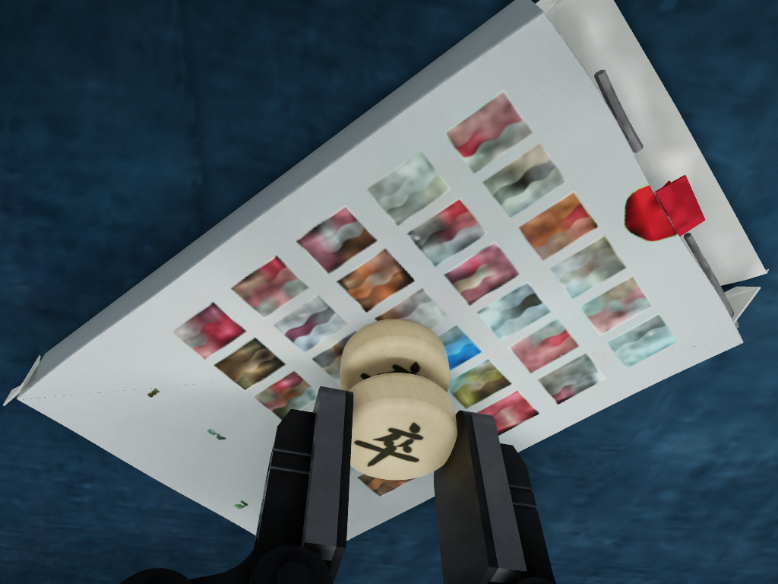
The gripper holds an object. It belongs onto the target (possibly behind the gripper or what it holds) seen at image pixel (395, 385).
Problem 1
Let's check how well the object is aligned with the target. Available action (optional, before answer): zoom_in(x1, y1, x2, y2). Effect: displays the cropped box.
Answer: zoom_in(260, 290, 460, 490)
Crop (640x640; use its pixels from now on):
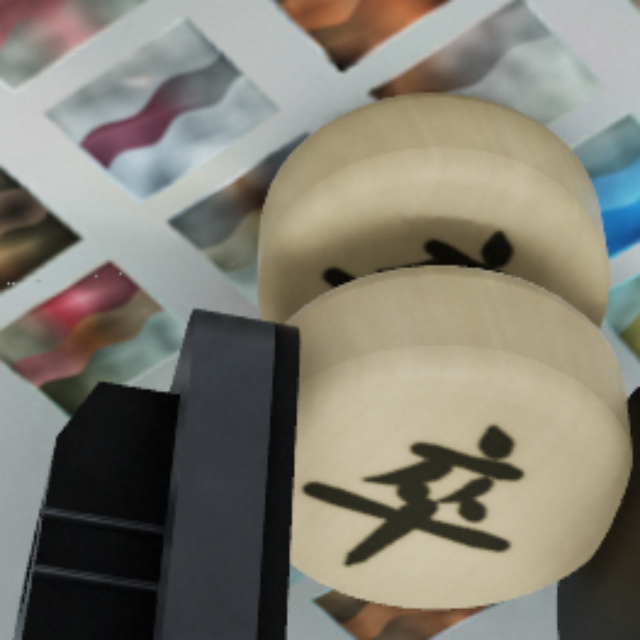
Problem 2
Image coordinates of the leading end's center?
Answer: (437, 385)
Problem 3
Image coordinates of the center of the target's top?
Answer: (434, 307)
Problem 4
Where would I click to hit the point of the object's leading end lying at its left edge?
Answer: (252, 391)
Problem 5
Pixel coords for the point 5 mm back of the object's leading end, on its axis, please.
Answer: (438, 442)
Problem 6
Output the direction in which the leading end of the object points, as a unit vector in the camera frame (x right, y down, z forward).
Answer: [-0.01, -0.62, 0.78]
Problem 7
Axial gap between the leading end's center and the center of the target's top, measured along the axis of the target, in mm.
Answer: 7.4 mm
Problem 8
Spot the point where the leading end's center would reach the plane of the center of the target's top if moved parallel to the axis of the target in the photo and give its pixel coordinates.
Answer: (433, 312)
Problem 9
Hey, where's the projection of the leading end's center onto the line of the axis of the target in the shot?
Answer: (438, 379)
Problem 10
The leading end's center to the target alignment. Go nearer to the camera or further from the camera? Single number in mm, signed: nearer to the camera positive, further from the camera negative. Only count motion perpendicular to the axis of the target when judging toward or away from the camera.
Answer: 0.5
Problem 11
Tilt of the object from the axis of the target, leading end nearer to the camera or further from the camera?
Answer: Nearer
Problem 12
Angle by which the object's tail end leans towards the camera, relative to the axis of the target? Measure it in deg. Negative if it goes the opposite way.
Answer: -5
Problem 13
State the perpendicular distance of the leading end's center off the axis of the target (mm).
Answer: 0.5 mm
